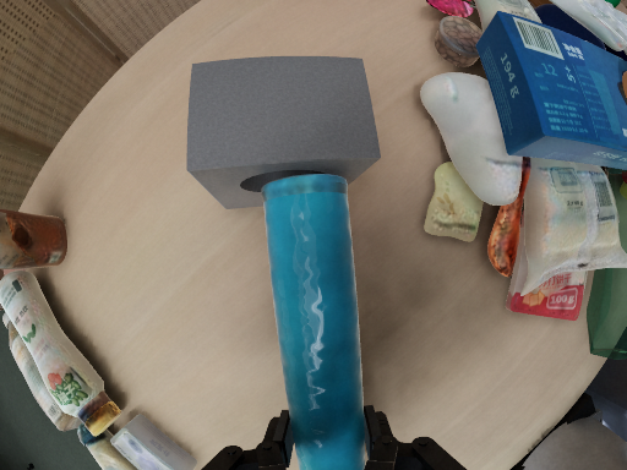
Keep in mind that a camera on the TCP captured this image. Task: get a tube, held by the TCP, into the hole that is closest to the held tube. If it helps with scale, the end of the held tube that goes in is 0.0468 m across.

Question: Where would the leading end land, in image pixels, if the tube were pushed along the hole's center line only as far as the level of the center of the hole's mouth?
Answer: (303, 180)
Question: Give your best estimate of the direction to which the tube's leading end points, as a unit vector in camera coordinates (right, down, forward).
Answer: [-0.10, -1.00, 0.02]
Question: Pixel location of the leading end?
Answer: (303, 183)
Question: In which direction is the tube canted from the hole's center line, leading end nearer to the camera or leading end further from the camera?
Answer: nearer
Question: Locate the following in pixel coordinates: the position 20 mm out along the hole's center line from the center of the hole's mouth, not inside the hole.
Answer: (288, 218)
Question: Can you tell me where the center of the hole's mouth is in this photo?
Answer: (284, 182)
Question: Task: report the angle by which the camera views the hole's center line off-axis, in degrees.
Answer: 76°
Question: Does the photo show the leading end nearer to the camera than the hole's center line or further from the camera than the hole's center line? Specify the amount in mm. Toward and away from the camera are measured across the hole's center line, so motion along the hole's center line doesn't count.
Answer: Hard to tell from this view: probably between 11.0 mm nearer and 1.0 mm further. I'd look again from closer, or from another side.
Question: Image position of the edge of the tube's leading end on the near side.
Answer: (304, 173)
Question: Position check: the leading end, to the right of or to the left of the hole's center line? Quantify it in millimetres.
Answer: right, 10.3 mm
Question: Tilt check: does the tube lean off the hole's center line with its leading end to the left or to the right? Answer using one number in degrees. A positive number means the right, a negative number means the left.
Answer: 0
